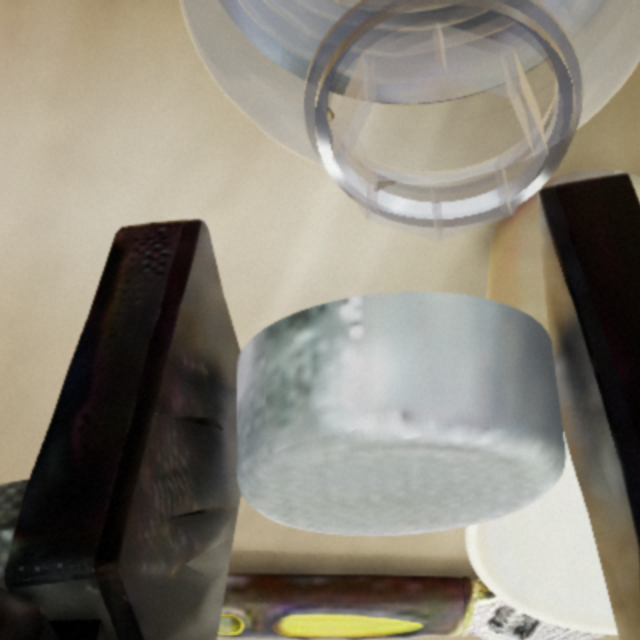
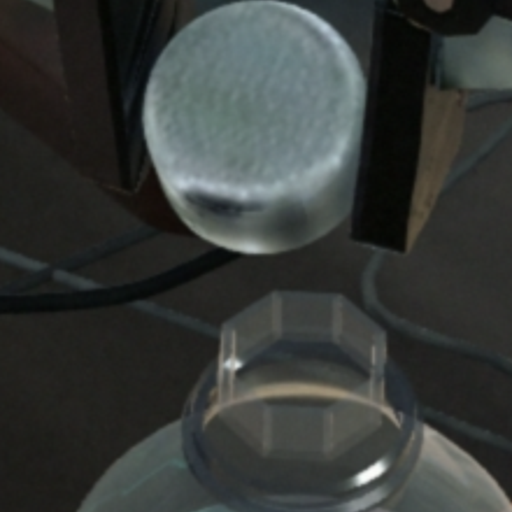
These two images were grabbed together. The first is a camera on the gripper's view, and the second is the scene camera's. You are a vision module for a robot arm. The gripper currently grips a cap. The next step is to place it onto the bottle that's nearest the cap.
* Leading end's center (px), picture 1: [394, 364]
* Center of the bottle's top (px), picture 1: [440, 157]
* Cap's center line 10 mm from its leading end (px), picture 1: [404, 480]
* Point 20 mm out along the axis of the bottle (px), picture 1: [454, 286]
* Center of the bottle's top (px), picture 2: [302, 352]
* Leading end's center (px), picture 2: [265, 146]
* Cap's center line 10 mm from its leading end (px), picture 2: [253, 111]
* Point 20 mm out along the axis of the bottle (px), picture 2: [303, 240]
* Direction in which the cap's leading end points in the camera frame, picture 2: [0.08, 0.34, 0.94]
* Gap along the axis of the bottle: 31.5 mm
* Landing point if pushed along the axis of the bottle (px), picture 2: [266, 328]
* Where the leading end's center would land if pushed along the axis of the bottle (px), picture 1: [383, 145]
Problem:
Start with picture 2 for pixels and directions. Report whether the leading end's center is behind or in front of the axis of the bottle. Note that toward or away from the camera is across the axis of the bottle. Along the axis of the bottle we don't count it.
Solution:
Behind
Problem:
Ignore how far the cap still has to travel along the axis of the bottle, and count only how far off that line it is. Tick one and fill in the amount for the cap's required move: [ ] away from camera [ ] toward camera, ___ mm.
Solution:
Toward camera, 4.0 mm
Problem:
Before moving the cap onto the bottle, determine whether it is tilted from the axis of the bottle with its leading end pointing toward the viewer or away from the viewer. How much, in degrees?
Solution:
Away, 22 deg
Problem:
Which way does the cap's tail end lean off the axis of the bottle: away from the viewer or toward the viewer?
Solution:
Toward
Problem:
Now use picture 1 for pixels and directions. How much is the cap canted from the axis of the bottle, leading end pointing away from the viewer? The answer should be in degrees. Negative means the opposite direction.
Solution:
-23
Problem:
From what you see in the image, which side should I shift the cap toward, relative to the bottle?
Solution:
The right
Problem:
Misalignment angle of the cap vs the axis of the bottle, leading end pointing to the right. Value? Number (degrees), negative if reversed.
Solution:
-1
